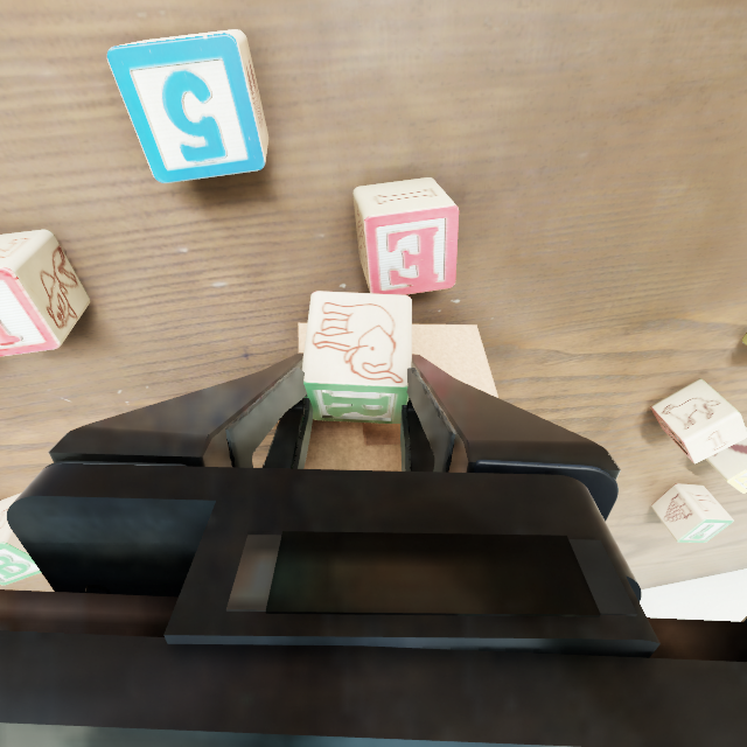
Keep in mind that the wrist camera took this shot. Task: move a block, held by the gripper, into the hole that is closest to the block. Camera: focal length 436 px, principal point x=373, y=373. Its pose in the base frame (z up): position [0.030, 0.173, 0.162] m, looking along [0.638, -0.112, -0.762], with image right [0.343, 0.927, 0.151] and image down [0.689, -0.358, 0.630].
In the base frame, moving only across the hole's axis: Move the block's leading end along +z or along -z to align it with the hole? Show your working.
Move right ≈ 16.8 mm, along [0.53, 0.77, 0.37]
Move to the far side ≈ 2.9 mm, along [-0.08, 0.48, -0.87]
z: 16.8 × 0.37 + 2.9 × -0.87 = 3.7 mm
So: +z
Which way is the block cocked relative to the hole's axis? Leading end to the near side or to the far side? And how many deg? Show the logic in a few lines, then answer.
If it were straight, the block would be seen about 33° from end-on
It's seen about 25° from end-on
Its rear end leans 33 - 25 = 8° to the near side, so its leading end points to the far side
So: far side, 8 degrees
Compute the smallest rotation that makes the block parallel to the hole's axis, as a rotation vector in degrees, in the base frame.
[-5, -4, -8]
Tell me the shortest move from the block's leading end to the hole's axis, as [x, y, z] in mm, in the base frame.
[8.6, 14.3, 3.7]
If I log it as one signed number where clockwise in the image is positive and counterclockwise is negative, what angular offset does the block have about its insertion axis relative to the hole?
8°
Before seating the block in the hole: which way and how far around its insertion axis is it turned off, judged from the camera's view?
clockwise 8°
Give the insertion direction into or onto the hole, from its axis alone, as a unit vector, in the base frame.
[0.85, -0.43, -0.32]
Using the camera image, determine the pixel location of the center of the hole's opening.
x=402, y=404
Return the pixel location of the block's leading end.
x=359, y=381
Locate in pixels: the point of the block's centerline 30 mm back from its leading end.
x=358, y=336
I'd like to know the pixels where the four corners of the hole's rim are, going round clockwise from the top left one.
x=356, y=368, x=435, y=368, x=451, y=441, x=364, y=445
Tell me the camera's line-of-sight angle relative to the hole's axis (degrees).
31 degrees
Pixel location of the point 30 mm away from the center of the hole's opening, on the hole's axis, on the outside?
x=423, y=356
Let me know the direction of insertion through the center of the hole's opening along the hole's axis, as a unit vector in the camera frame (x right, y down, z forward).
[-0.15, 0.54, 0.83]
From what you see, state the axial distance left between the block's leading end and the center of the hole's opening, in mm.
9.9 mm
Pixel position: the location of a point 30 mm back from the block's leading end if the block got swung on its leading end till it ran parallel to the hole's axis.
x=373, y=325
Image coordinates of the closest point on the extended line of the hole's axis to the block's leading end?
x=408, y=390
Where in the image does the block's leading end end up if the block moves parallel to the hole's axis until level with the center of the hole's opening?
x=356, y=395
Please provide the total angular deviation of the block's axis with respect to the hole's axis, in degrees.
11 degrees
